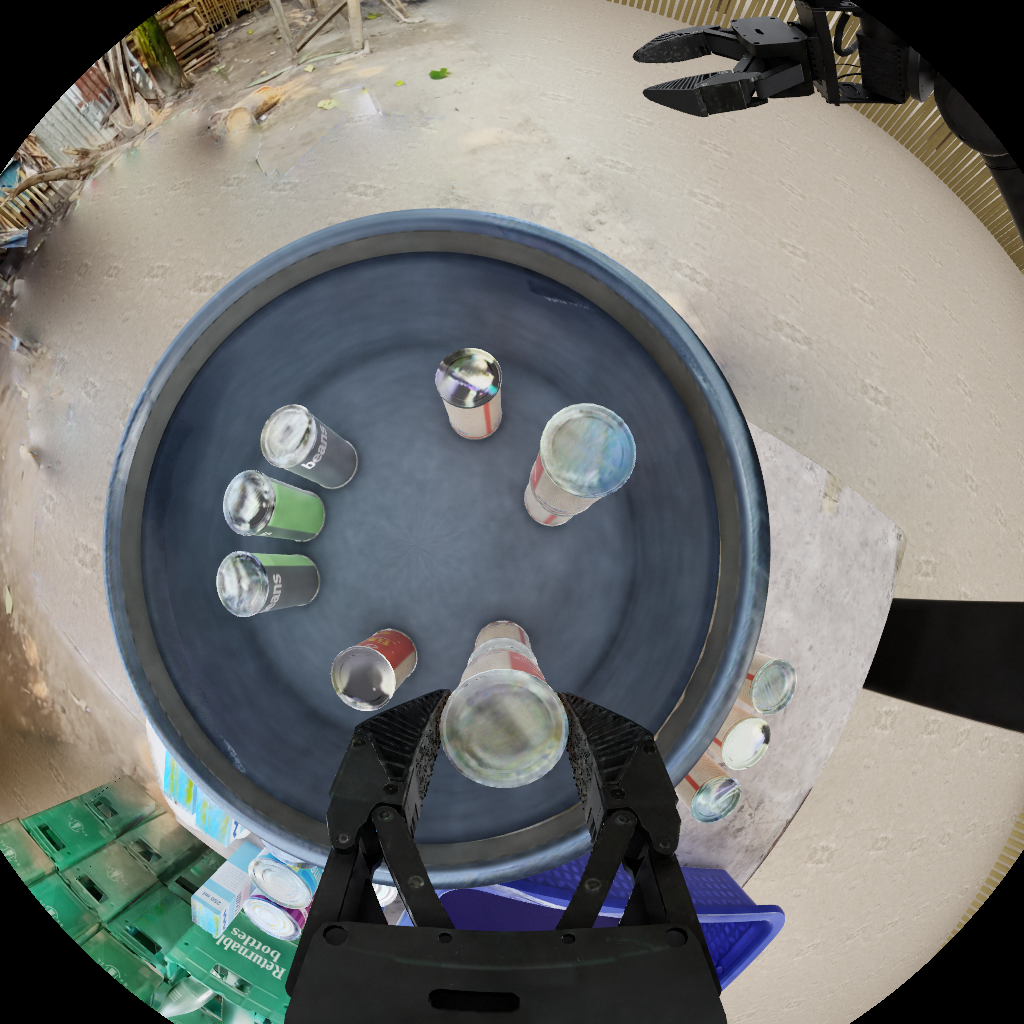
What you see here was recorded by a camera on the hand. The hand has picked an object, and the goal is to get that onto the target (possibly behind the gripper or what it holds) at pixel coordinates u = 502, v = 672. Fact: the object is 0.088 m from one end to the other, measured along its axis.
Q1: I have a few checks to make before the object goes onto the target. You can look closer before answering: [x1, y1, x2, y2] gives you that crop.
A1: [410, 590, 610, 790]
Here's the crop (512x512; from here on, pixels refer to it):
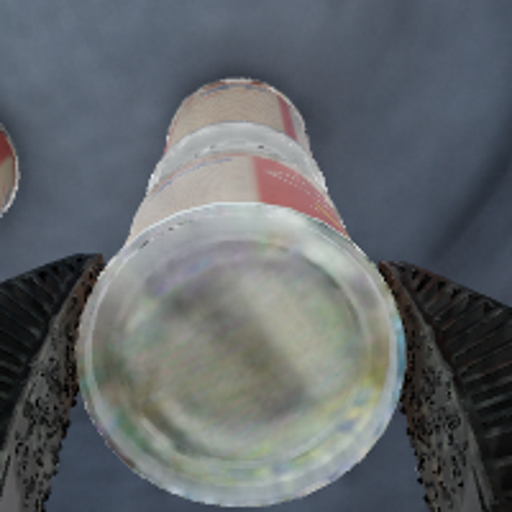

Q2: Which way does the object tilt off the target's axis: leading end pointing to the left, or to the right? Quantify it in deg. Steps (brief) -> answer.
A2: Leading end at (237, 254)
50 mm back along its center line: (239, 305)
If it were straight, that would be at (237, 332)
The difference has a component of 2.3 px to the right
At about 5.35 px/mm, that's 2.3 / 5.35 = 0.4 mm
Its rear end leans asin(0.4 / 50) = 0° that way
Answer: 0°

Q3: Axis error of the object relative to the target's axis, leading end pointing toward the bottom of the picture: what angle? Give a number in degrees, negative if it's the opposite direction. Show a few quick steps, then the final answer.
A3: Leading end at (237, 254)
50 mm back along its center line: (239, 305)
If it were straight, that would be at (237, 332)
The difference has a component of 26.4 px toward the top of the picture
At about 4.81 px/mm, that's 26.4 / 4.81 = 5.5 mm
Its rear end leans asin(5.5 / 50) = 6° that way, so its leading end points toward the bottom of the picture
Answer: 6

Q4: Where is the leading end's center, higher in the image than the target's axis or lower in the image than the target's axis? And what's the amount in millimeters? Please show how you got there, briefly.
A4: Leading end at (237, 254), target at (236, 210)
Gap along the axis ≈ 49.7 mm
Pushed straight on, it lands at (238, 202)
Its miss has a component of 8.3 px toward the top of the picture
Scale that way ≈ 3.41 px/mm
Offset = 8.3 / 3.41 = 2.4 mm
Answer: higher, 2.4 mm
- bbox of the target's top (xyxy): [145, 122, 328, 294]
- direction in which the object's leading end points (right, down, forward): [-0.03, 0.22, 0.97]
